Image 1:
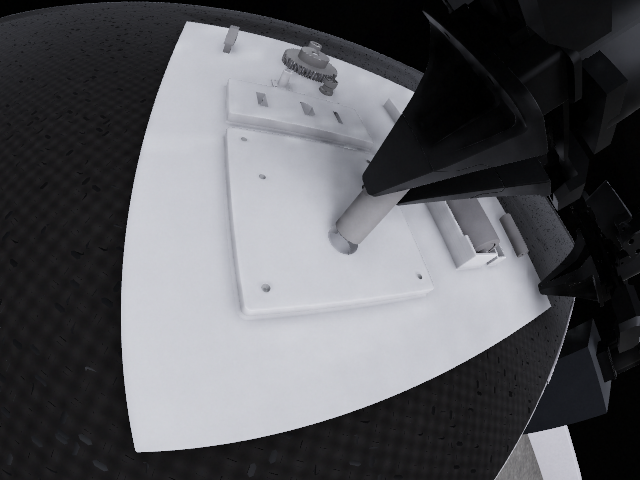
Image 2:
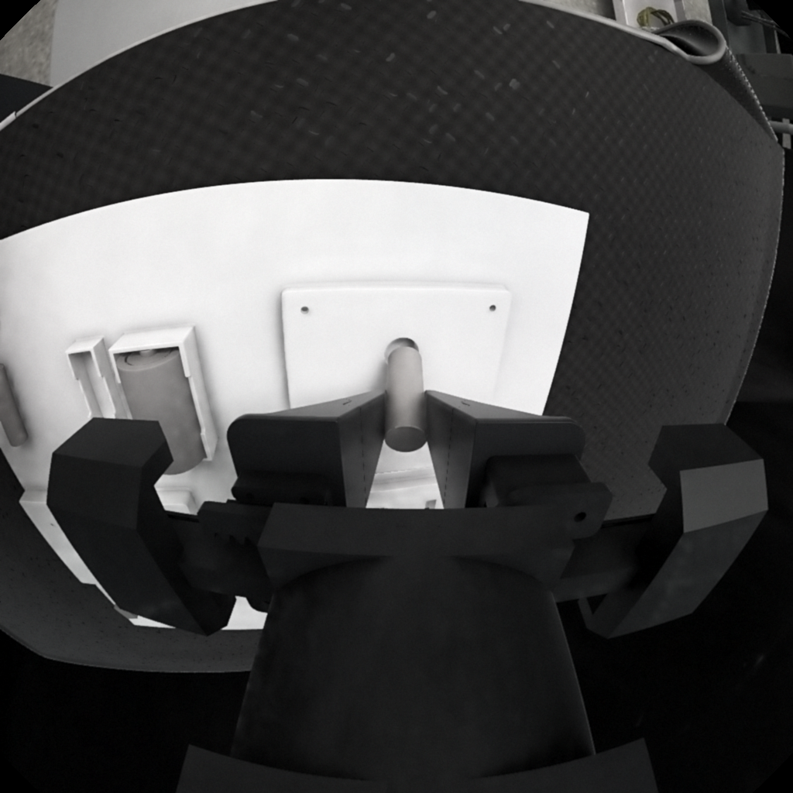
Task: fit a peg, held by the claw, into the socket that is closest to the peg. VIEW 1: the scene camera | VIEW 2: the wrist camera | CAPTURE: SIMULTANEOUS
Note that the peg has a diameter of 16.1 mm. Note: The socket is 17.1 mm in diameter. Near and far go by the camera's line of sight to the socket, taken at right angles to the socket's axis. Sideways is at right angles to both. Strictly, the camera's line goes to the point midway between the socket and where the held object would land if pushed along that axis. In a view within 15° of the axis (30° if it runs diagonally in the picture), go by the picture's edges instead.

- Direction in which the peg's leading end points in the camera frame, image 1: [-0.55, 0.67, 0.50]
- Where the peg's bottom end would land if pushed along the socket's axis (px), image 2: (402, 355)
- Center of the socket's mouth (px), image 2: (401, 354)
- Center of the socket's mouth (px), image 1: (343, 239)
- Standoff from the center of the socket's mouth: 5 mm
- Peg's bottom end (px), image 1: (348, 232)
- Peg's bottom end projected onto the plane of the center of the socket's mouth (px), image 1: (342, 238)
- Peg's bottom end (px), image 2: (404, 359)
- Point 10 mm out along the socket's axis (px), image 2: (406, 363)
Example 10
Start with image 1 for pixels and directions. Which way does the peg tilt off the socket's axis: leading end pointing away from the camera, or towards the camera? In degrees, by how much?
Towards, 17 degrees
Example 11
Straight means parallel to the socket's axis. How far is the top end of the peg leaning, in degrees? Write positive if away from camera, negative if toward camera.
+17°
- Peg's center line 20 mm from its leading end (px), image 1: (373, 203)
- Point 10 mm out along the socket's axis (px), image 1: (353, 228)
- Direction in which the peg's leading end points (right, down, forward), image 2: [0.01, -0.68, 0.73]
